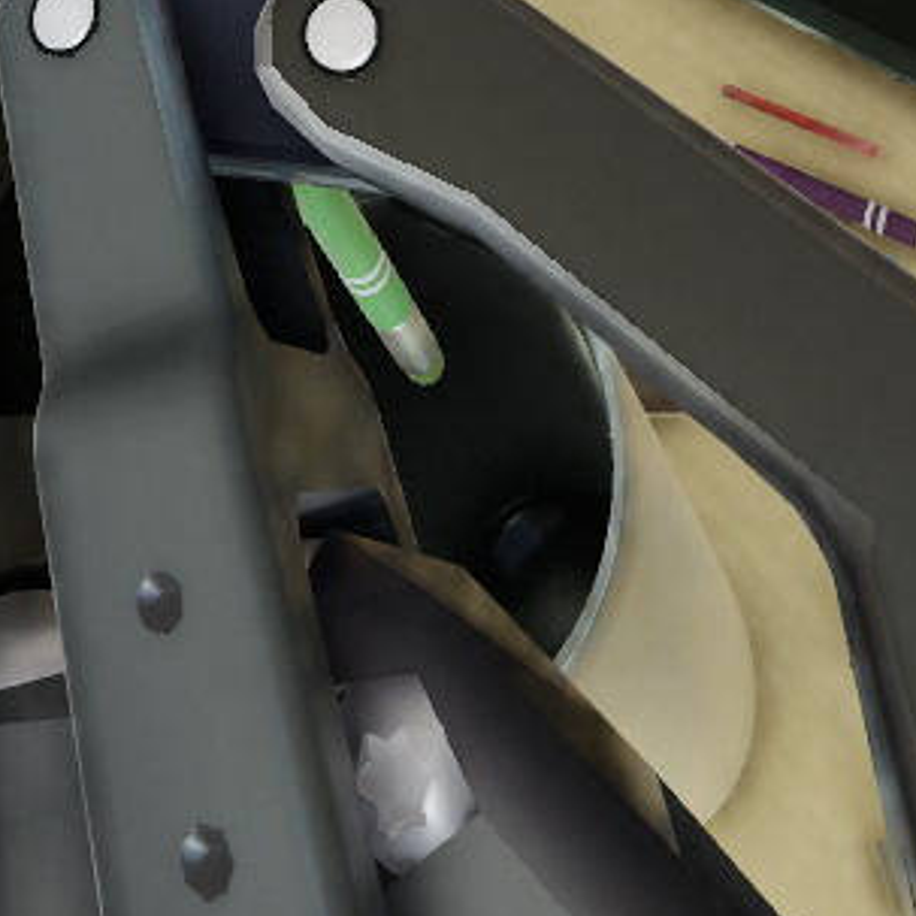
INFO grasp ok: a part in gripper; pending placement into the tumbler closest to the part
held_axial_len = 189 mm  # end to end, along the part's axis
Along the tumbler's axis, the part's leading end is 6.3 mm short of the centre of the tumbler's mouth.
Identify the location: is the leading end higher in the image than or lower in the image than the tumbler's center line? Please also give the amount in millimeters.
higher, 3.5 mm
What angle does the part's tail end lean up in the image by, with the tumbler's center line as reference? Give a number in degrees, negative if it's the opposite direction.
7
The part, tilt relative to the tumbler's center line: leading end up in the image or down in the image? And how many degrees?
down, 7°
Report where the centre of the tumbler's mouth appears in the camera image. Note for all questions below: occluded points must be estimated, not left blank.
(355, 415)
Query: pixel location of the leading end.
(425, 364)
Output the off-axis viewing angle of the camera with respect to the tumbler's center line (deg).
21°
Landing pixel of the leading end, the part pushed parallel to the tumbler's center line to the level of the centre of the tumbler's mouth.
(436, 377)
